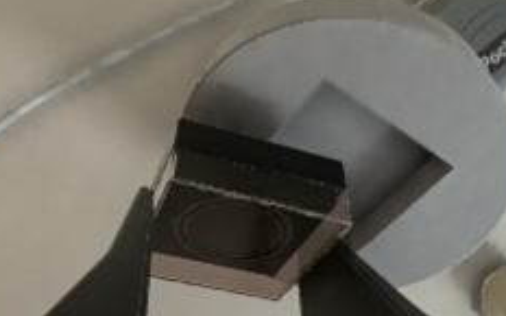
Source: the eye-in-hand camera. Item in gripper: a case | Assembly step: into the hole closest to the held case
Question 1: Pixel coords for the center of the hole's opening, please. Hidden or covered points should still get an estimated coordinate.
(338, 176)

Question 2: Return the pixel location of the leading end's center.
(235, 187)

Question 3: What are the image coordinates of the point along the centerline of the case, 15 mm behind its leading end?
(232, 239)

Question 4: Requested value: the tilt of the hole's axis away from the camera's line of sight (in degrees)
37°

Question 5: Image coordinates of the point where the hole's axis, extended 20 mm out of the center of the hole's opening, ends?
(340, 226)

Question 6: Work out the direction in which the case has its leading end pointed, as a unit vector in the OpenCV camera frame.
[0.02, -0.68, 0.74]

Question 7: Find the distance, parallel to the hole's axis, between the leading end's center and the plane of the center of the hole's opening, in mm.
11.2 mm

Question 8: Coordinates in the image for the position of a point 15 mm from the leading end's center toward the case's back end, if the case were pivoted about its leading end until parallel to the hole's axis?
(224, 227)

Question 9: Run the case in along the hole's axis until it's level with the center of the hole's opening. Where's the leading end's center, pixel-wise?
(241, 162)

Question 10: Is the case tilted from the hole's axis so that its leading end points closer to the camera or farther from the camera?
closer

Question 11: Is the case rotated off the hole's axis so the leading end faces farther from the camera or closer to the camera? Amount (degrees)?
closer, 15°

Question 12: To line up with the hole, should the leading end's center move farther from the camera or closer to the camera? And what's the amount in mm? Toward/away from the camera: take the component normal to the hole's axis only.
farther, 0.3 mm

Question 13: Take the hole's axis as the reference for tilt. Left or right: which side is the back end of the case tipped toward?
Right

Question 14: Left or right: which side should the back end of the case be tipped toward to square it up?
Left

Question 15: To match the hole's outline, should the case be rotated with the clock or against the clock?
with

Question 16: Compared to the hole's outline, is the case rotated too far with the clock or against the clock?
against
